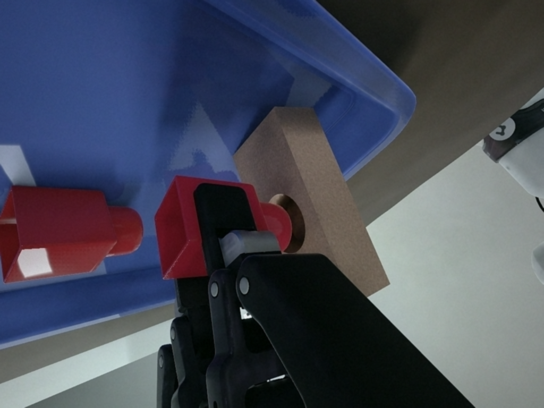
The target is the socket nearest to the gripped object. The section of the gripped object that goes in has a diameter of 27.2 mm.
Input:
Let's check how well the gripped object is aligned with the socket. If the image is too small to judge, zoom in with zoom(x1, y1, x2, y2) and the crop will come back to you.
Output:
zoom(150, 130, 360, 340)
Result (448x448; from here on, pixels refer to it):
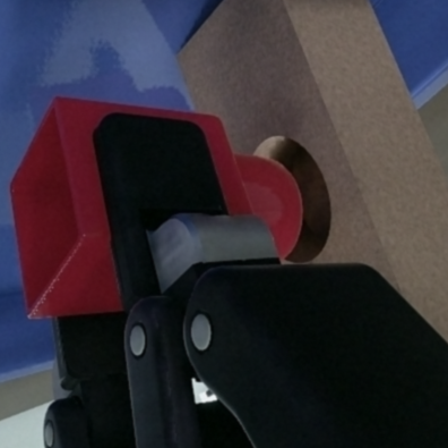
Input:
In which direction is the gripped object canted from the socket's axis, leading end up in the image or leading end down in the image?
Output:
down
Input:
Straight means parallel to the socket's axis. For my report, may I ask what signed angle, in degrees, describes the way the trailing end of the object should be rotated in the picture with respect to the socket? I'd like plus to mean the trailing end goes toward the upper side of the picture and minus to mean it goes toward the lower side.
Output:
-12.8°
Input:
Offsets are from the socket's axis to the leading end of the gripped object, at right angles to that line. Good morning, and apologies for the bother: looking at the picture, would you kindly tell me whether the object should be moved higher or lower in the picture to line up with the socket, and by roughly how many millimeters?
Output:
Higher, by 2 mm
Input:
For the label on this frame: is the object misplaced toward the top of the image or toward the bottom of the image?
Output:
Bottom
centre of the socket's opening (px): (286, 200)
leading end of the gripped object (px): (275, 212)
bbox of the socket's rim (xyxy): [247, 136, 330, 263]
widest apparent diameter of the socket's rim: 129 px
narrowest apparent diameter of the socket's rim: 79 px
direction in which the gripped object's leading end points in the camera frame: [0.80, 0.06, 0.60]
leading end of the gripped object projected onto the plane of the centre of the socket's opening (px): (288, 209)
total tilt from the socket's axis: 13.1°
